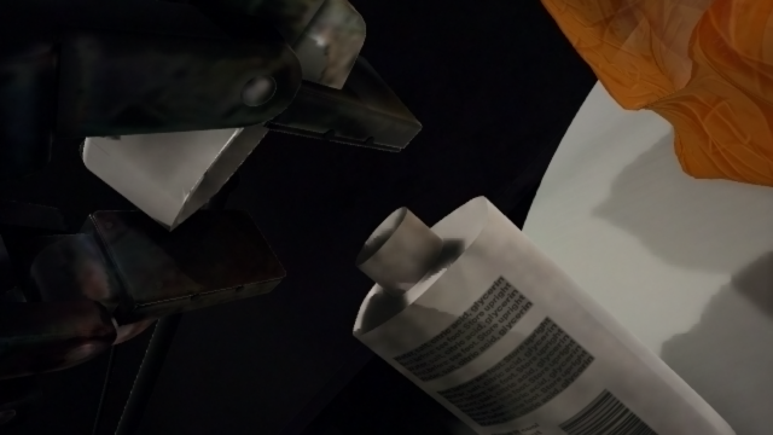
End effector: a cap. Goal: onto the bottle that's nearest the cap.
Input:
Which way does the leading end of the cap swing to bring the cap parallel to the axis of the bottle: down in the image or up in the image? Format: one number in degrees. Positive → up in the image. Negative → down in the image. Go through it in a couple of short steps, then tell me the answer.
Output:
Leading end at [242, 149]
10 mm back along its center line: [202, 115]
If it were straight, that would be at [202, 115]
The difference has a component of 0.2 px up in the image
At about 5.07 px/mm, that's 0.2 / 5.07 = 0.0 mm
Its rear end leans asin(0.0 / 10) = 0° that way
Final answer: 0
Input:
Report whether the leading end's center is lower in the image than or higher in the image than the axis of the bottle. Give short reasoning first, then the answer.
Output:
Leading end at [242, 149], bottle at [379, 235]
Gap along the axis ≈ 34.9 mm
Pushed straight on, it lands at [371, 257]
Its miss has a component of 22.1 px down in the image
Scale that way ≈ 4.44 px/mm
Offset = 22.1 / 4.44 = 5.0 mm
Final answer: Lower
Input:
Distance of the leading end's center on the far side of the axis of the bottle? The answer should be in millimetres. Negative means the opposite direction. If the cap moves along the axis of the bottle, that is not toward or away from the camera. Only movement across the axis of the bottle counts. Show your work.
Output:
Leading end at [242, 149], bottle at [379, 235]
Gap along the axis ≈ 34.9 mm
Pushed straight on, it lands at [371, 257]
Its miss has a component of 7.9 px toward the camera
Scale that way ≈ 0.96 px/mm
Offset = 7.9 / 0.96 = 8.2 mm
Final answer: -8.2
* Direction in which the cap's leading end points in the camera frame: [0.74, 0.65, 0.19]
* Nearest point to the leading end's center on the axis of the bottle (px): [262, 134]
